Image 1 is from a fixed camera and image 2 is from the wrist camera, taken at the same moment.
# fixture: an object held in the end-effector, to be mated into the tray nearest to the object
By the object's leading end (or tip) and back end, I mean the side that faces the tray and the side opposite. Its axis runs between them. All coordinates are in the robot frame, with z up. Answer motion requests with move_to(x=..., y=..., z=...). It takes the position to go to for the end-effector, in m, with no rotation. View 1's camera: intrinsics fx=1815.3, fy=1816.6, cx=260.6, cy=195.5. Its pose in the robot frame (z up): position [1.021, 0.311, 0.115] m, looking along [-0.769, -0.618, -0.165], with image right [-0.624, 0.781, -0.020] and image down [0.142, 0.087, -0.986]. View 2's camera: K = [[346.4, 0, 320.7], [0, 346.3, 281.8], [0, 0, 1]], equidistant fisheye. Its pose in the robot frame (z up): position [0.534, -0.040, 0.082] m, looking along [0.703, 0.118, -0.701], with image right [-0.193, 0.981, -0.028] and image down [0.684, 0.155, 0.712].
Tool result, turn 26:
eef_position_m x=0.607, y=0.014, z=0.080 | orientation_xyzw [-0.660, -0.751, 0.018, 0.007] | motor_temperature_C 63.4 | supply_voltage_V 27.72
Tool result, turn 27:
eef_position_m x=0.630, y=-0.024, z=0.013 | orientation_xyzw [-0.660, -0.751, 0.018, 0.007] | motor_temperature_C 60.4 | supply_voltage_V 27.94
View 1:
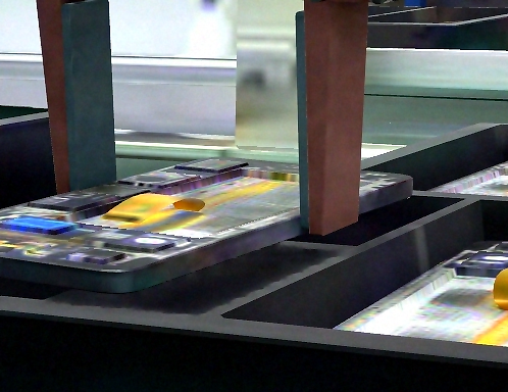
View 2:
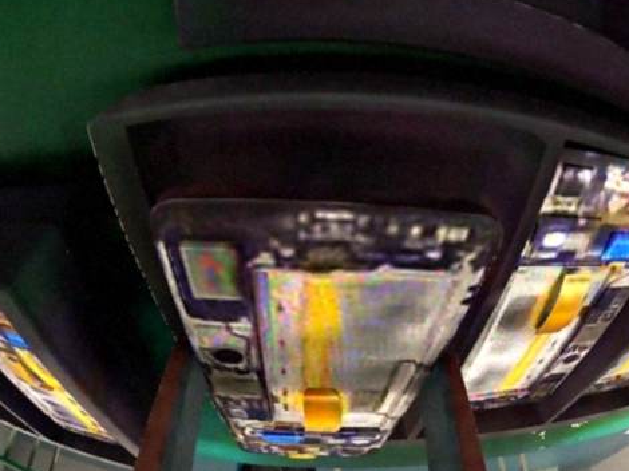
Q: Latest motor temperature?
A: 60.4 C
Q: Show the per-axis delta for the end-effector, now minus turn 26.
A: x=0.023, y=-0.038, z=-0.067
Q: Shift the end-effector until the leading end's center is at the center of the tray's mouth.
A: move_to(x=0.622, y=-0.019, z=0.008)
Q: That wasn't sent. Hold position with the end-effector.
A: move_to(x=0.630, y=-0.024, z=0.013)
